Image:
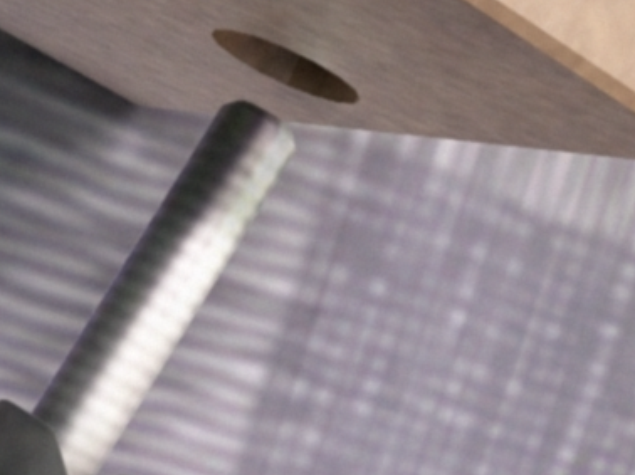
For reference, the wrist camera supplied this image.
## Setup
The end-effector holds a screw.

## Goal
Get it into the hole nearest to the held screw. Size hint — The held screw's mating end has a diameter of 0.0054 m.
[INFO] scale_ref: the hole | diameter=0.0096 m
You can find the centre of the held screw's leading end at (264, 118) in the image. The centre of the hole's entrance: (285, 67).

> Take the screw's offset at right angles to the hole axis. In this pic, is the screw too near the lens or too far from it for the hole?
Too far
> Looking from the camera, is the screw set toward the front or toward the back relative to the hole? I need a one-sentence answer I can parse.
It is set toward the back.
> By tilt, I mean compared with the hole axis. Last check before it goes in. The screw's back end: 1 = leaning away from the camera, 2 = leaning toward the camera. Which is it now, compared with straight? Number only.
2
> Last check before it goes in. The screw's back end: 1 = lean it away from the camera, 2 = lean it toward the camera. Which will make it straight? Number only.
1
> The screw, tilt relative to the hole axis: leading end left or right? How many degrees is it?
7 degrees right
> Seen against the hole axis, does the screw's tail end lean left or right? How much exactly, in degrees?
7 degrees left
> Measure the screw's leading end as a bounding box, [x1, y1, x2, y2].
[227, 93, 301, 142]
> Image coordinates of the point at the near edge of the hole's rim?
(292, 50)
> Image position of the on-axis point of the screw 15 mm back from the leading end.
(139, 321)
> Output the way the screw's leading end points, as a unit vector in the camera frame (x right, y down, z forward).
[0.53, -0.85, 0.03]
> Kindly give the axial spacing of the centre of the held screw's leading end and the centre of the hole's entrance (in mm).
2.4
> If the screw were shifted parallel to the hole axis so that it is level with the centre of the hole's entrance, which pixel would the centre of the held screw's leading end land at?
(280, 84)
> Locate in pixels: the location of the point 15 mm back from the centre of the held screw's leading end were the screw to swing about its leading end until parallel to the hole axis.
(163, 335)
